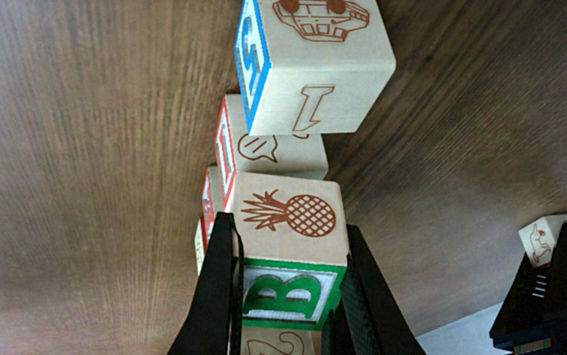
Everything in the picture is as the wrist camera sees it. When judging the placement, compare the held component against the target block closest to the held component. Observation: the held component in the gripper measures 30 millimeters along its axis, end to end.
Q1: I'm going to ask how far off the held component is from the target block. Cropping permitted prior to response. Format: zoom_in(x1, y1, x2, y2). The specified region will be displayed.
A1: zoom_in(140, 85, 410, 355)
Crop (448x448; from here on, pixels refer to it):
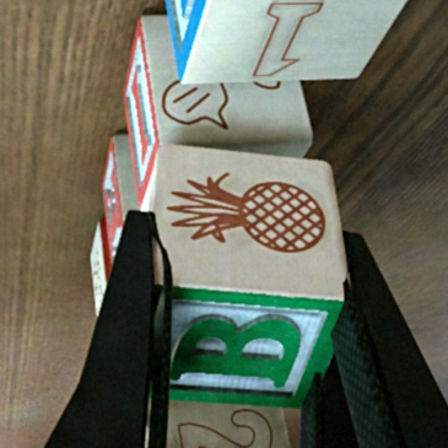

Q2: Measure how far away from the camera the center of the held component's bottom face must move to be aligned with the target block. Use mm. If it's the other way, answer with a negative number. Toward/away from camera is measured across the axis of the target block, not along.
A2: 12.1

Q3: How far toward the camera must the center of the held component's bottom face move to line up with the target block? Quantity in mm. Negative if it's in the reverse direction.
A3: -12.1

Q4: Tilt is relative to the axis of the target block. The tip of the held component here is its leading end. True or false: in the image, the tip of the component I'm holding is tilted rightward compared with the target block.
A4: True

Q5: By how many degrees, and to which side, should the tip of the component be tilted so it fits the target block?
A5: 6° to the left

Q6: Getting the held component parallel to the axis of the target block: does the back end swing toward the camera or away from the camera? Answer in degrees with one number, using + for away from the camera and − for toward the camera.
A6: 23

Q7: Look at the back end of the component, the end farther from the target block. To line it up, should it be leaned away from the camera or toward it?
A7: Away

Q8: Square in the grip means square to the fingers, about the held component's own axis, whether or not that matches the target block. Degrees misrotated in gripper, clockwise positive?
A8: -3°

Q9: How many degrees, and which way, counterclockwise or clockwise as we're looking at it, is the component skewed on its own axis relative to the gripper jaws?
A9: 3 degrees counterclockwise

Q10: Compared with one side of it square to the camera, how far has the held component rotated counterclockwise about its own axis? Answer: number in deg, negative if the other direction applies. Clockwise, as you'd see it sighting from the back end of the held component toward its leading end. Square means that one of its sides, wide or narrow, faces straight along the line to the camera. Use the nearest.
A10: -11

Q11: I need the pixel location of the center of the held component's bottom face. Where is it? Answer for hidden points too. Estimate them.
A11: (232, 211)

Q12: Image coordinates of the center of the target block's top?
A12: (222, 179)

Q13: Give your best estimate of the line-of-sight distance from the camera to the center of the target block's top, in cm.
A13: 16.8 cm

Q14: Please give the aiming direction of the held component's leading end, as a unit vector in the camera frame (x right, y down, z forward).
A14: [-0.03, -0.68, 0.74]

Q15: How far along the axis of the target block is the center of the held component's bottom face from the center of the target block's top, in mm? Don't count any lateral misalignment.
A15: 11.6 mm

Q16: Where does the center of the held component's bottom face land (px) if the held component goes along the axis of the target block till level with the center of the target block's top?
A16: (221, 153)

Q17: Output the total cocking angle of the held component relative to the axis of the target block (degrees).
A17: 23
